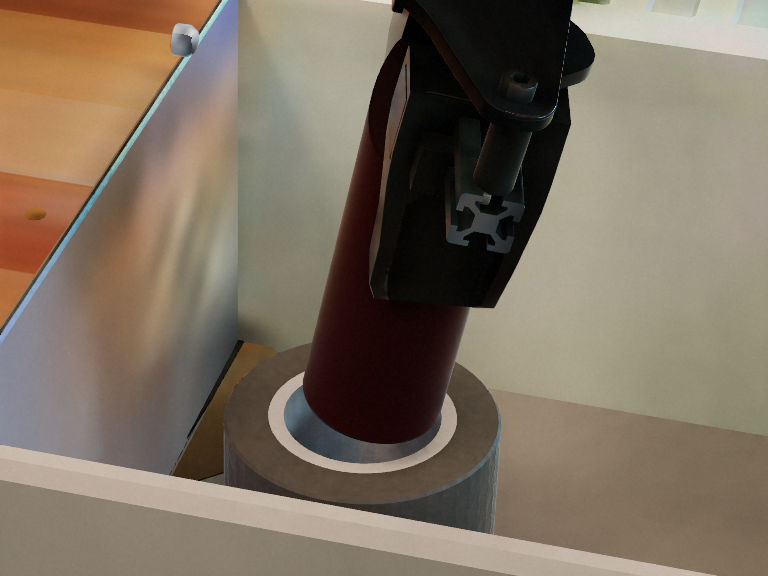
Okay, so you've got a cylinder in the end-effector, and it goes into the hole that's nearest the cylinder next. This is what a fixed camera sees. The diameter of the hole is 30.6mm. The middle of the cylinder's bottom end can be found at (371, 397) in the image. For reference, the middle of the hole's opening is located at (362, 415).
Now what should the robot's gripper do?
Swing the cylinder's tail end 10° to the left and 5° further from the camera, pivoting on its leading end. Move the cylinder 1.5 mm to the left and 3.5 mm further from the camera. Then push it straight in.

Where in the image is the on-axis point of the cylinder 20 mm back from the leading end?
(392, 317)

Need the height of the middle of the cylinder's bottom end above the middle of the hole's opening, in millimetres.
6.9 mm

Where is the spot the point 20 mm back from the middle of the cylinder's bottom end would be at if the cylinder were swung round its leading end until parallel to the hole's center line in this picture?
(374, 310)

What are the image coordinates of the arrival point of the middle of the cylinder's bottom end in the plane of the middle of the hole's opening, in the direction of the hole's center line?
(370, 426)
